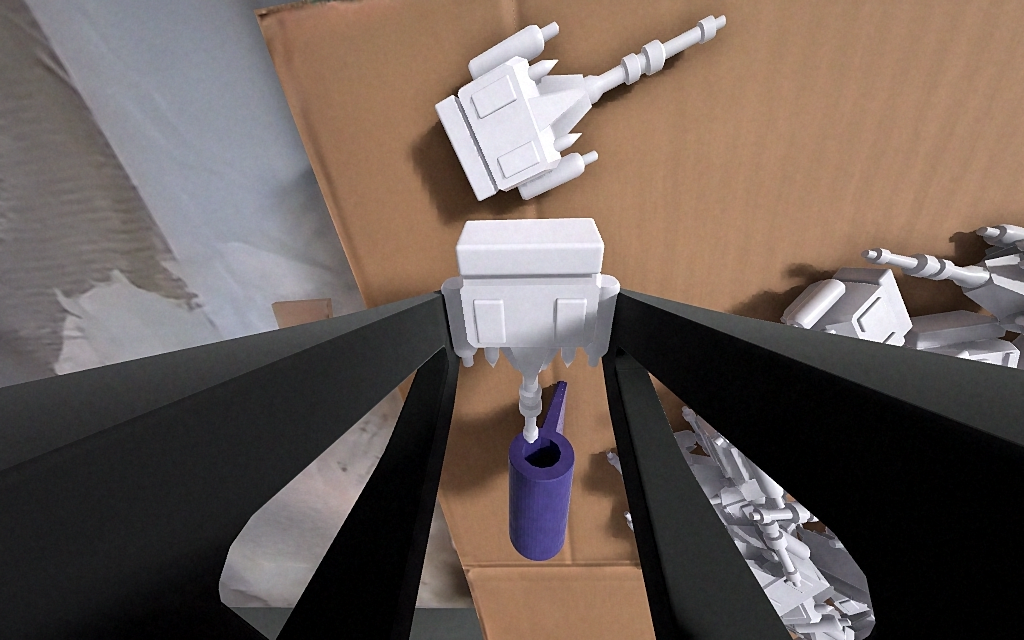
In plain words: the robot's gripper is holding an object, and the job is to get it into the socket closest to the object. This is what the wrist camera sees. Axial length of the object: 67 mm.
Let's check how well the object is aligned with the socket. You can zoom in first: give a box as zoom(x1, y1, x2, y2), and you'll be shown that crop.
zoom(440, 320, 610, 490)
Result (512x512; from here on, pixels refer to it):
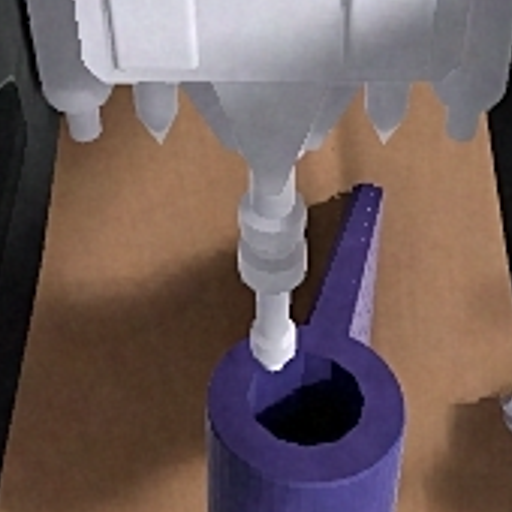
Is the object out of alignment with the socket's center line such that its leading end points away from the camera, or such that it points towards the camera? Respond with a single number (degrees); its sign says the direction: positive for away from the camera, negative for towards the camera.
10
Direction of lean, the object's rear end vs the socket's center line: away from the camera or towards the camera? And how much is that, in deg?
towards, 10°
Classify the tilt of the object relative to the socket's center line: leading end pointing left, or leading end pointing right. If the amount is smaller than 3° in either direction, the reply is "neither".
neither
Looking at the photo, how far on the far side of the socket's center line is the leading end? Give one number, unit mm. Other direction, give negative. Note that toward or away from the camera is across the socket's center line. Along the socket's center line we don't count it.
0
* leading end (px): [273, 361]
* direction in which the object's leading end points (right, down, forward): [0.04, 0.80, 0.60]
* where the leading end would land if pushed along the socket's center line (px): [272, 392]
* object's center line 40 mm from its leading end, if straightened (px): [286, 2]
